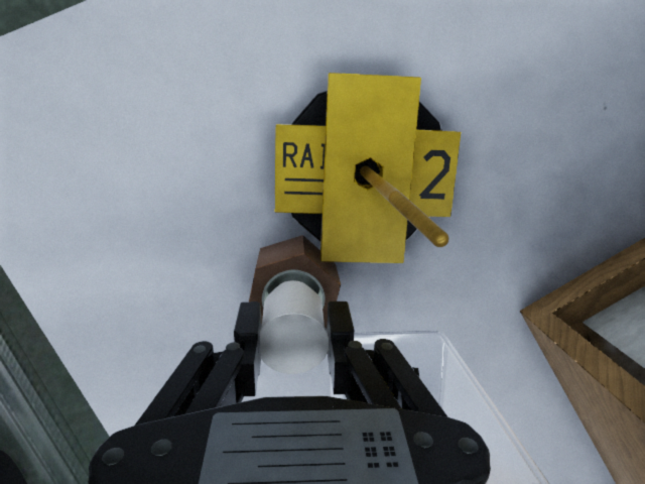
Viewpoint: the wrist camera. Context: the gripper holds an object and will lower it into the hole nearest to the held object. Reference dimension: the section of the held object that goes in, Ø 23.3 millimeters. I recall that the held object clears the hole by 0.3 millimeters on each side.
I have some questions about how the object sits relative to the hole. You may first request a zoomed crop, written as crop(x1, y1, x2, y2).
crop(220, 220, 360, 360)
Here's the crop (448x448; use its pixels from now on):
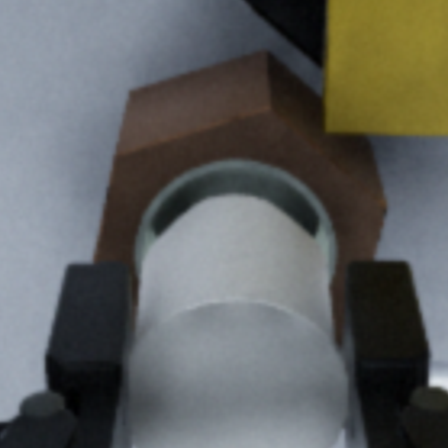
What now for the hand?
Tilt the object's rear end 7° closer to the camera, pivoting on its leading end. Then push it straight in.
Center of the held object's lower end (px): [234, 277]
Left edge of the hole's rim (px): [143, 255]
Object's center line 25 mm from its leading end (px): [234, 394]
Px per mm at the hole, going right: 7.7
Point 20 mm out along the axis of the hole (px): [236, 323]
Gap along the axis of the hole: 6 mm
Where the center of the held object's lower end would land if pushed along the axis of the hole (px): [234, 257]
